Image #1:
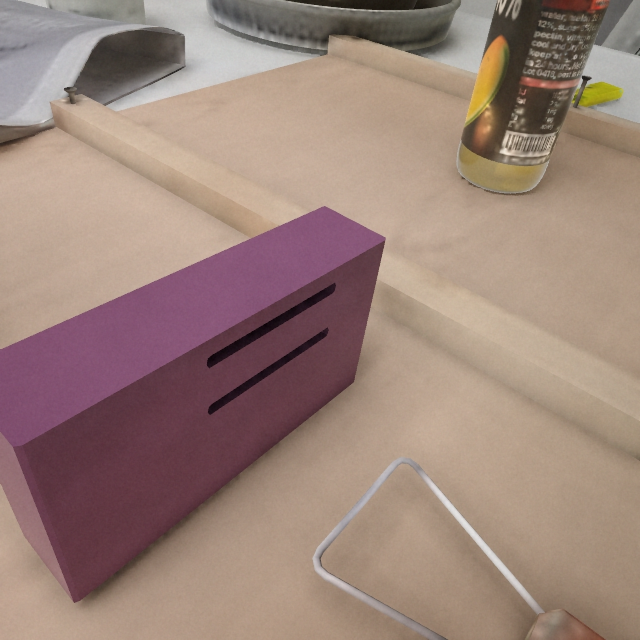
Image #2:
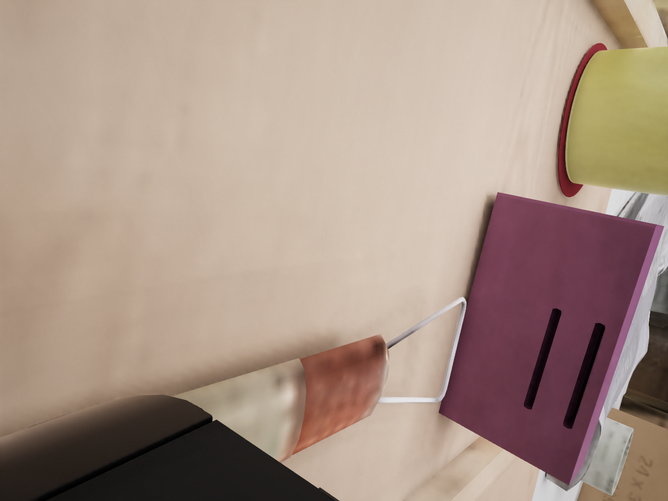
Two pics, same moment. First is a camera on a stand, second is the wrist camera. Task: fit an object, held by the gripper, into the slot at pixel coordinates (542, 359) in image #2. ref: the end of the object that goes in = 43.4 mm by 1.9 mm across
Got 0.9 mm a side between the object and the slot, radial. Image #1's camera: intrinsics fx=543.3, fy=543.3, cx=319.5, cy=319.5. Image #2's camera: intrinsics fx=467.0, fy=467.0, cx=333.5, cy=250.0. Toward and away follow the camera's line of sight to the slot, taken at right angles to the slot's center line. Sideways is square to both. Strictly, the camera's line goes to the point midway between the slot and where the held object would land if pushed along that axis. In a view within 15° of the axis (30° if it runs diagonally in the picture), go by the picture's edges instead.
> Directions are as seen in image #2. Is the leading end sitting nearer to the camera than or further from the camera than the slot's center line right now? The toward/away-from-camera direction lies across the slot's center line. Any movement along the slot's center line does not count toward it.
Further
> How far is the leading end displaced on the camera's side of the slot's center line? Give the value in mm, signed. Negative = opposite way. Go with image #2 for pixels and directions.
-15
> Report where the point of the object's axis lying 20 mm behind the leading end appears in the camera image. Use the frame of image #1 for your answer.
(421, 551)
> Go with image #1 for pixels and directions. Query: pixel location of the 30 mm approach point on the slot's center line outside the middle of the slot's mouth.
(361, 432)
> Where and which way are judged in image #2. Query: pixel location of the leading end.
(455, 348)
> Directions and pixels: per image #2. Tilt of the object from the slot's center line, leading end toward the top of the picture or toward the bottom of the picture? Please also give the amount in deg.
0.9° up
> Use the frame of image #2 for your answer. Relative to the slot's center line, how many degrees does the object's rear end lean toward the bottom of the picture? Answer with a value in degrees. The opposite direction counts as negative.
0.9
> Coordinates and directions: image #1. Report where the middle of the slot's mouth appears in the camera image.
(274, 367)
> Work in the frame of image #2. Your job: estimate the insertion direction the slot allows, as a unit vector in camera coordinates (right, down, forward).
[0.65, -0.01, 0.76]
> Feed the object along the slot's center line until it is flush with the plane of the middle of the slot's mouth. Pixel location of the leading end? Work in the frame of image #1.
(265, 426)
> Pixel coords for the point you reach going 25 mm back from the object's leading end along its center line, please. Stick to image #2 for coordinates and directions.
(420, 363)
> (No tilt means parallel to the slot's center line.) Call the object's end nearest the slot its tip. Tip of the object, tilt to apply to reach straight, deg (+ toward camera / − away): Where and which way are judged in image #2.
-2.9°
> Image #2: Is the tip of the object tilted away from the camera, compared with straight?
No
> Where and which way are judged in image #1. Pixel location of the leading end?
(357, 501)
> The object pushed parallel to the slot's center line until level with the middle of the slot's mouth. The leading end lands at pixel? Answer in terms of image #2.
(489, 335)
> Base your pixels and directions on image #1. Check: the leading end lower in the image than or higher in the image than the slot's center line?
Lower
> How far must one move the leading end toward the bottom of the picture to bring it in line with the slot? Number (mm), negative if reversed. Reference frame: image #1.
-14
